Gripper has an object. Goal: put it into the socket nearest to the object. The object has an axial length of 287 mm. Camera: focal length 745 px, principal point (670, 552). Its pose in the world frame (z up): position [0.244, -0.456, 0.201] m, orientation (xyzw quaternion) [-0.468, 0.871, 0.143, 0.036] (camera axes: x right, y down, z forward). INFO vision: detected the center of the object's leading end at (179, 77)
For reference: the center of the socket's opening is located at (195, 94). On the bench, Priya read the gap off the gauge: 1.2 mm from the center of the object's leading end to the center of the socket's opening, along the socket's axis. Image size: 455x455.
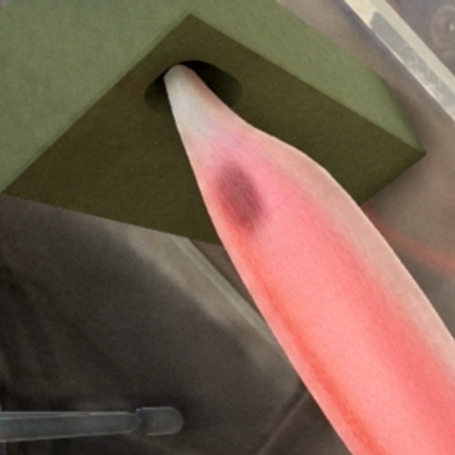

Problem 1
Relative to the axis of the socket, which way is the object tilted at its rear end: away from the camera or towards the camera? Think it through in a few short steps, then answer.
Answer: Leading end at (179, 77)
50 mm back along its center line: (361, 347)
If it were straight, that would be at (348, 360)
The difference has a component of 5.0 px towards the camera
At about 2.06 px/mm, that's 5.0 / 2.06 = 2.4 mm
Its rear end leans asin(2.4 / 50) = 3° that way, so its leading end points away from the camera
Final answer: towards

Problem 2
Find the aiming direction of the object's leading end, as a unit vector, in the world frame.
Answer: [1.00, -0.01, -0.01]

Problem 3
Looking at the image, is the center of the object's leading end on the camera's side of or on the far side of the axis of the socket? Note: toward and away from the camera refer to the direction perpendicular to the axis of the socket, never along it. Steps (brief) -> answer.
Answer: Leading end at (179, 77), socket at (195, 94)
Gap along the axis ≈ 1.2 mm
Pushed straight in, it lands at (175, 70)
Its miss has a component of 30.3 px towards the camera
Scale that way ≈ 4.64 px/mm
Offset = 30.3 / 4.64 = 6.5 mm
Final answer: camera's side

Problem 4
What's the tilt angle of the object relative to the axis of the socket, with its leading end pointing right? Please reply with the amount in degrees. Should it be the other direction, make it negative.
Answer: -3

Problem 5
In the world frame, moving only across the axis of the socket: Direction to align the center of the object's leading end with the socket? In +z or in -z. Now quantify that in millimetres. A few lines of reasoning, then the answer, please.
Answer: Move right ≈ 0.7 mm, along [-0.07, -0.87, -0.49]
Move away from the camera ≈ 6.5 mm, along [0.04, 0.49, -0.87]
z: 0.7 × -0.49 + 6.5 × -0.87 = -6.0 mm
Final answer: 6.0 mm -z

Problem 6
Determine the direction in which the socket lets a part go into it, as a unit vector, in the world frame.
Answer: [1.00, -0.08, 0.00]

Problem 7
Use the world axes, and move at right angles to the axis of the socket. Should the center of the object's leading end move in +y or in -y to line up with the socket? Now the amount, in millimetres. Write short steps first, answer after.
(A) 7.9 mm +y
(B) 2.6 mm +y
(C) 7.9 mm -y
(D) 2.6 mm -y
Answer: Move right ≈ 0.7 mm, along [-0.07, -0.87, -0.49]
Move away from the camera ≈ 6.5 mm, along [0.04, 0.49, -0.87]
y: 0.7 × -0.87 + 6.5 × 0.49 = 2.6 mm
Final answer: B
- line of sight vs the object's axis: 52°
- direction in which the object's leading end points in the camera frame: [-0.55, -0.83, -0.06]
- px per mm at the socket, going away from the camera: 4.4
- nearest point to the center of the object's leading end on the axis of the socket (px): (198, 101)
